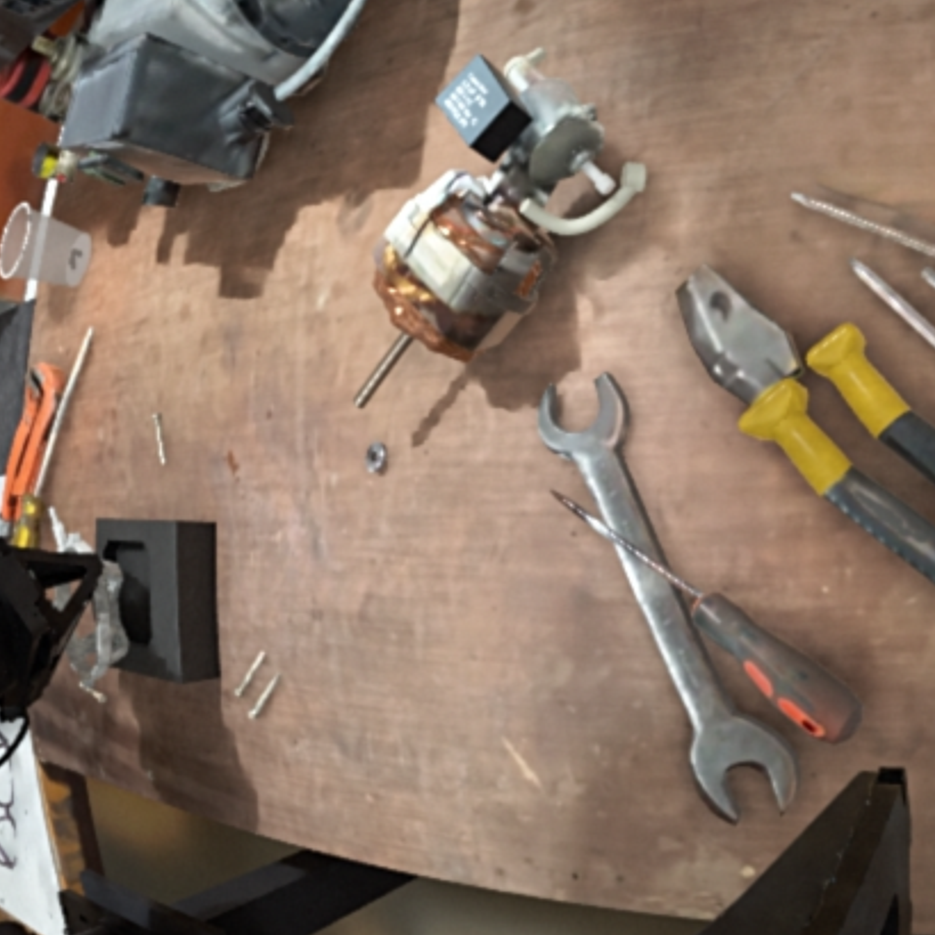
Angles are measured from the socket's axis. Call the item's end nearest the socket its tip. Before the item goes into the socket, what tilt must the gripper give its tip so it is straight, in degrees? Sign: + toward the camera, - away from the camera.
-7.8°
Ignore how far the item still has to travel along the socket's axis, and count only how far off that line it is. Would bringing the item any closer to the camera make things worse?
No
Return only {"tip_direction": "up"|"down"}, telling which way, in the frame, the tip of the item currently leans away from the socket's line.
{"tip_direction": "up"}
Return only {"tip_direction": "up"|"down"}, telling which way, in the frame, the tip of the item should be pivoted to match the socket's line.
{"tip_direction": "down"}
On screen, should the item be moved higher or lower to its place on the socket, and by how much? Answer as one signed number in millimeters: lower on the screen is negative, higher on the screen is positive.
+8 mm
